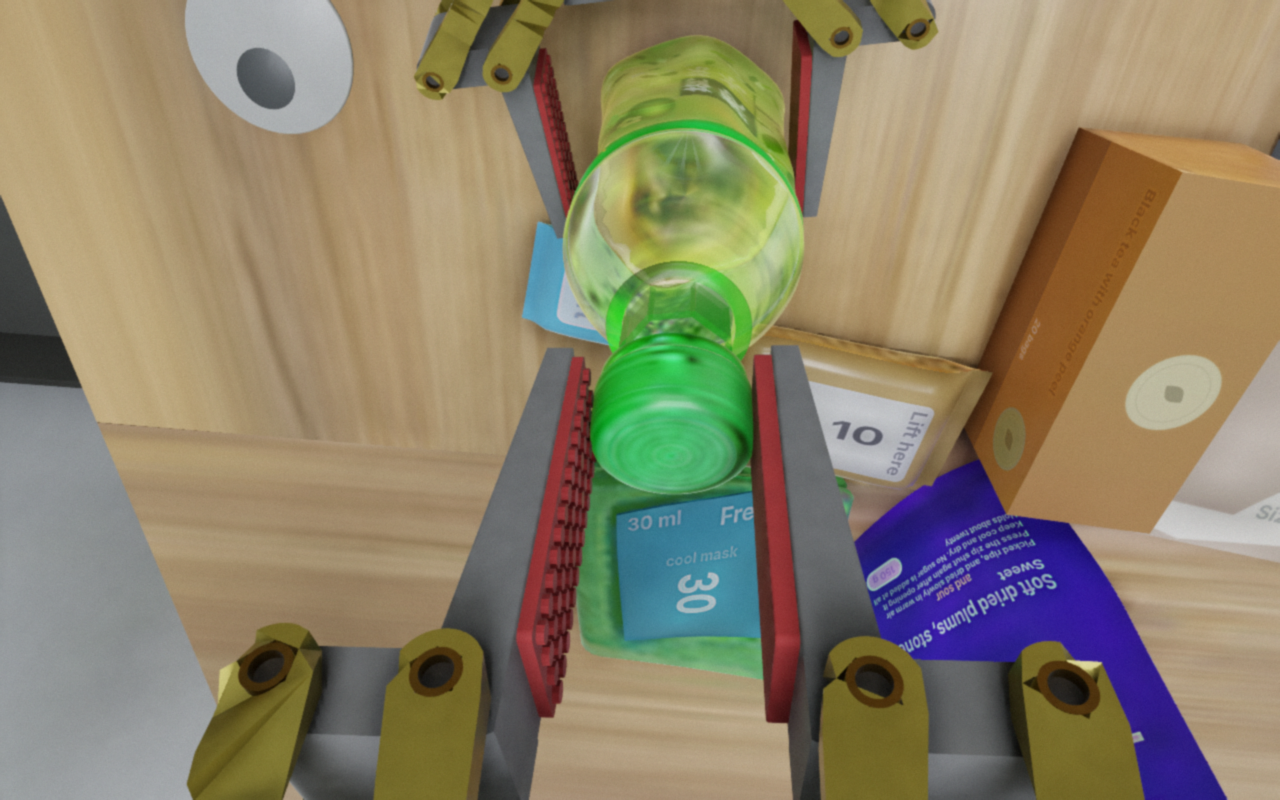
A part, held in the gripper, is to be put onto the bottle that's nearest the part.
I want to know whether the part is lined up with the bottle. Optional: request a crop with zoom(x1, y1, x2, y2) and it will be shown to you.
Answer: zoom(560, 220, 850, 510)
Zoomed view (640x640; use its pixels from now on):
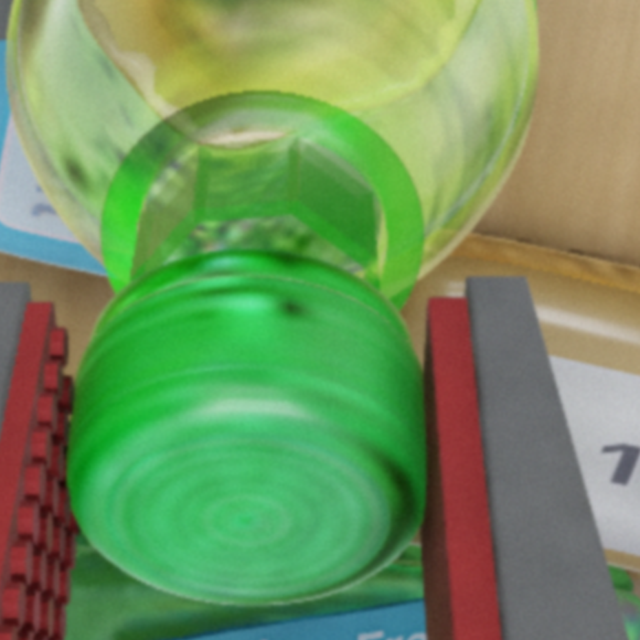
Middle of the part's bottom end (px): (250, 359)
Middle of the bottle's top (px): (257, 314)
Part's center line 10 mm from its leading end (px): (248, 450)
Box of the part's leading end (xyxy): [90, 245, 414, 457]
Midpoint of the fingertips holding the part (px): (248, 411)
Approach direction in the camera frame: [0.07, -0.55, 0.83]
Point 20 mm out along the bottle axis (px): (251, 437)
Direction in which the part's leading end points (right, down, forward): [0.05, -0.77, 0.63]
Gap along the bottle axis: 11.4 mm
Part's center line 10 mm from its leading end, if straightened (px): (247, 424)
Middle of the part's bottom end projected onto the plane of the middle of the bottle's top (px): (254, 293)
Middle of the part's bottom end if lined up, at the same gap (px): (254, 381)
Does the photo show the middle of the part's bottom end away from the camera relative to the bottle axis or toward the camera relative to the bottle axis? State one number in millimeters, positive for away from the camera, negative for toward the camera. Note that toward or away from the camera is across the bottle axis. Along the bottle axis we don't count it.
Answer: -2.2
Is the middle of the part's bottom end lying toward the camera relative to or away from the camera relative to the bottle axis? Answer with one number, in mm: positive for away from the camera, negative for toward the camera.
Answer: -2.2
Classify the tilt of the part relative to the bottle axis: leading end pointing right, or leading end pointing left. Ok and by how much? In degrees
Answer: Left, 1.2°
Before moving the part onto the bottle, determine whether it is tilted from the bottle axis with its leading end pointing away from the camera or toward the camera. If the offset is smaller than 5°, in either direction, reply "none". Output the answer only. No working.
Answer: Toward
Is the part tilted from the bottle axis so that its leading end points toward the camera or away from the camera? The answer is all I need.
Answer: Toward
